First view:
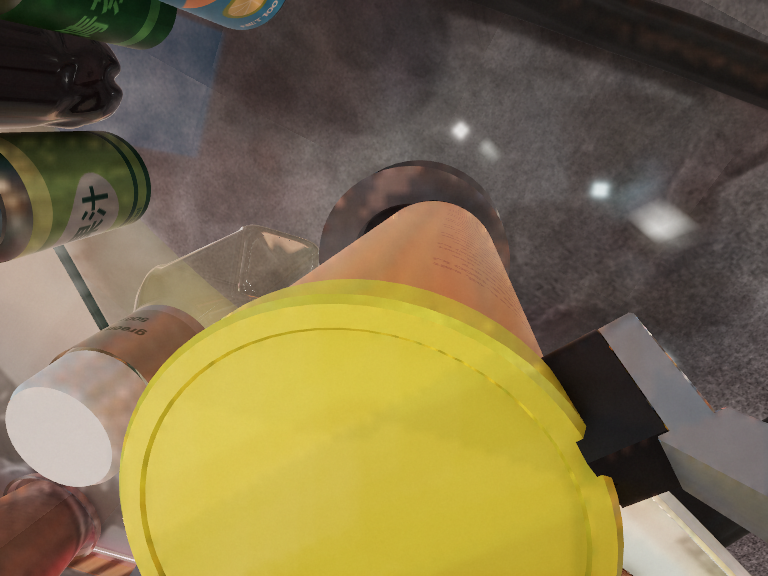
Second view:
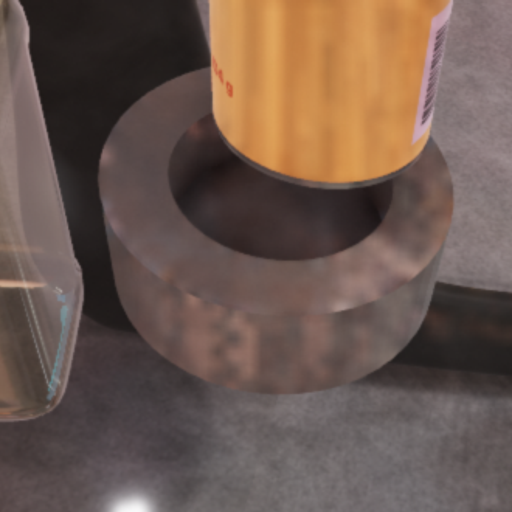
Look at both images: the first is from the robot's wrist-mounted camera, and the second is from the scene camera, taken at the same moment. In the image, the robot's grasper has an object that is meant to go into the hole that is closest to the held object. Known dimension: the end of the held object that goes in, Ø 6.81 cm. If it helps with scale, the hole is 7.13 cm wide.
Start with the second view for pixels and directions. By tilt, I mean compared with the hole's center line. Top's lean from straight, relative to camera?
5° away from the camera.
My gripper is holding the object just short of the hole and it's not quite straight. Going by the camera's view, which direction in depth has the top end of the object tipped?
Away from the camera
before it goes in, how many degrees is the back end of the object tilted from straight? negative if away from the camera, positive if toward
-5°
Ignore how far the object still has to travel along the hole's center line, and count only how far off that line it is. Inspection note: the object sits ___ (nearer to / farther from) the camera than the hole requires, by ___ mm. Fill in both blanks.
Farther from, 9.7 mm
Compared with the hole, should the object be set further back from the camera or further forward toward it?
Further forward
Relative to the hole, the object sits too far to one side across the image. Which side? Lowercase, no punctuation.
right
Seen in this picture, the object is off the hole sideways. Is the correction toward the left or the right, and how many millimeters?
Toward the left, 11.3 mm
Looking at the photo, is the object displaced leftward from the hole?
No
